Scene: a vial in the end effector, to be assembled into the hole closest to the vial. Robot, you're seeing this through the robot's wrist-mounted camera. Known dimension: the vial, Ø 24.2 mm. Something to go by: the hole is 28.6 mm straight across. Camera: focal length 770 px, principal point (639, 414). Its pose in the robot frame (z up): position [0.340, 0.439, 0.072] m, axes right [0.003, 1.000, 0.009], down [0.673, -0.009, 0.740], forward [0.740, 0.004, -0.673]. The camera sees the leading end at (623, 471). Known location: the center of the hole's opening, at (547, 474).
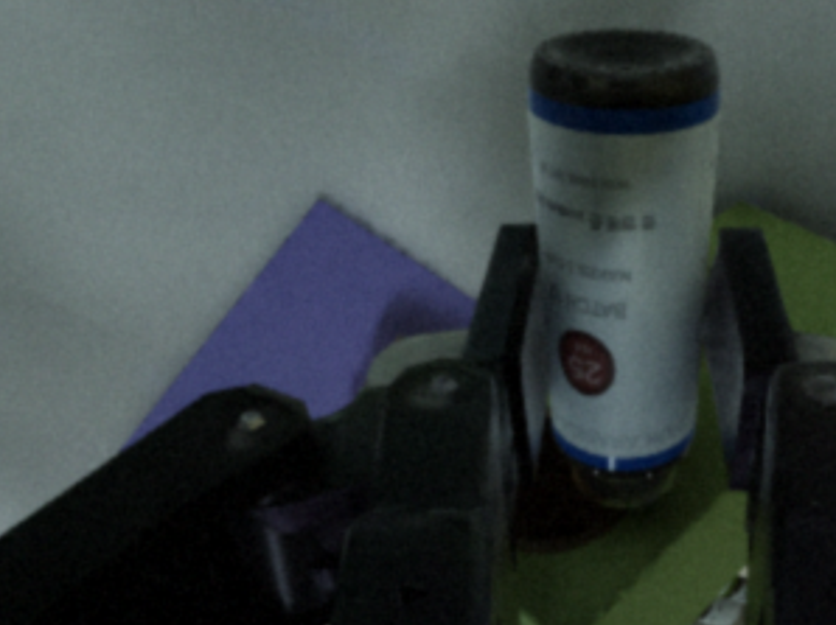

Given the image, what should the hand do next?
Swing the vial's back end 8.6° to the near side, pivoting on its leading end. Shift the vial 13.9 mm left and 4.5 mm to the far side. Then guide it straight in.

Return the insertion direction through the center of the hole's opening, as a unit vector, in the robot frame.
[1.00, 0.00, 0.00]

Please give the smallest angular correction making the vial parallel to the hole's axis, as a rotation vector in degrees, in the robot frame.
[0, 9, 1]

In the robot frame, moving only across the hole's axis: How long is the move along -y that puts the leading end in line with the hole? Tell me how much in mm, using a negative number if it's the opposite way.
14.3

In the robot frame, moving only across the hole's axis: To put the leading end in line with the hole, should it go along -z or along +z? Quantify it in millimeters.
3.0 mm -z

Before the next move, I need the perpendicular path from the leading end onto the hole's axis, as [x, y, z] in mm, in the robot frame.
[0.0, -14.3, -3.0]

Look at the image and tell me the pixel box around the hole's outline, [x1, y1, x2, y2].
[469, 417, 624, 539]

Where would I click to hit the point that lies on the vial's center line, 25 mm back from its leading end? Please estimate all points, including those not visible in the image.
(624, 355)

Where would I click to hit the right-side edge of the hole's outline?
(624, 467)

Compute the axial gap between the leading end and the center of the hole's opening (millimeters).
4.7

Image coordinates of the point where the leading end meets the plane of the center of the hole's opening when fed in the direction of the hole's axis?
(624, 487)

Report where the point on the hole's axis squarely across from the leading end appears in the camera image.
(545, 458)

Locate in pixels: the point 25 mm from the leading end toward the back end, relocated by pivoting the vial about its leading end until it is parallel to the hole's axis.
(621, 370)
